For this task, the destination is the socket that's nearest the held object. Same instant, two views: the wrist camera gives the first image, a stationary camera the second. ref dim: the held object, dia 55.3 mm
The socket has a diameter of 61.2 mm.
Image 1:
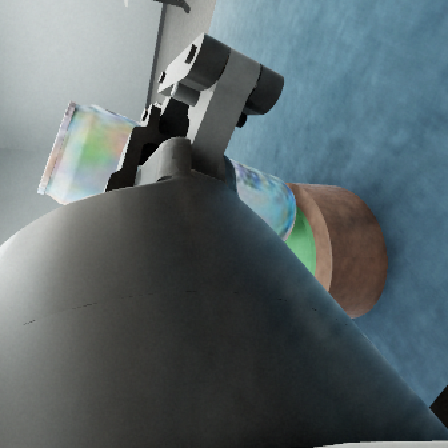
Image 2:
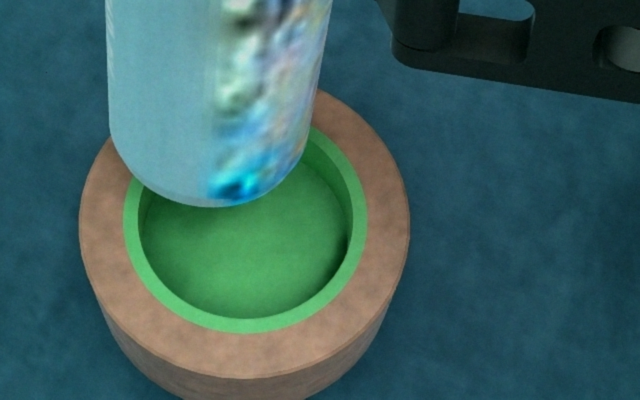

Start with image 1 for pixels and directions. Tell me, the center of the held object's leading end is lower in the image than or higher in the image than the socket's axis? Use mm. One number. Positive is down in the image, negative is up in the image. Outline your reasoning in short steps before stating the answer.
Leading end at (269, 215), socket at (282, 248)
Gap along the axis ≈ 8.3 mm
Pushed straight in, it lands at (279, 216)
Its miss has a component of 32.6 px up in the image
Scale that way ≈ 1.43 px/mm
Offset = 32.6 / 1.43 = 22.8 mm
Answer: -22.8
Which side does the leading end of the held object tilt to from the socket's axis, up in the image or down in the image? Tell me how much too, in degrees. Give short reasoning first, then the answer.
Leading end at (269, 215)
50 mm back along its center line: (211, 197)
If it were straight, that would be at (203, 213)
The difference has a component of 15.9 px up in the image
At about 1.52 px/mm, that's 15.9 / 1.52 = 10.5 mm
Its rear end leans asin(10.5 / 50) = 12° that way, so its leading end points down in the image
Answer: Down, 12°
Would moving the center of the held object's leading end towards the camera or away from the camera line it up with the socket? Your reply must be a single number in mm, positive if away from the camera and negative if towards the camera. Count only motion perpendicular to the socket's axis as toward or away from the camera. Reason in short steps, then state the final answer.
Image 1: leading end at (269, 215), socket at (282, 248)
Image 2: leading end at (208, 138), socket at (246, 215)
Let g be the gap along the axis, d the offset away from image 1's camera, and s the offset downward in image 1
s ≈ -22.8 mm
In image 1 it looks 6.9 mm out along the axis: 0.83 g + 0.56 d + 0.03 s = 6.9
In image 2 it looks -10.7 mm across the axis (right is positive): -0.91 d + 0.42 s = -10.7
Solving: g = 8.3 mm, d = 1.2 mm
Answer: -1.2
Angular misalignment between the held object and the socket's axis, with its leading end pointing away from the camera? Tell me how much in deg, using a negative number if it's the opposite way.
10
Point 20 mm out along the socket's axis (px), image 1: (256, 248)
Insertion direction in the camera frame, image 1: [0.95, 0.07, 0.29]
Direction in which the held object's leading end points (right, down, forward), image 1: [0.86, 0.31, 0.40]
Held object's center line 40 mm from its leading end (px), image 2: (216, 34)
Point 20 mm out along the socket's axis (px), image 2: (246, 186)
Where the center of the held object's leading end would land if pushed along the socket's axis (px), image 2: (209, 151)
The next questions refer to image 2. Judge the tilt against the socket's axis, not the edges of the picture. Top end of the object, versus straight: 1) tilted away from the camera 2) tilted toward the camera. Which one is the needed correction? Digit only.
2
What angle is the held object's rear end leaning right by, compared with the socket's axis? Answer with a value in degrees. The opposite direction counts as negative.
5
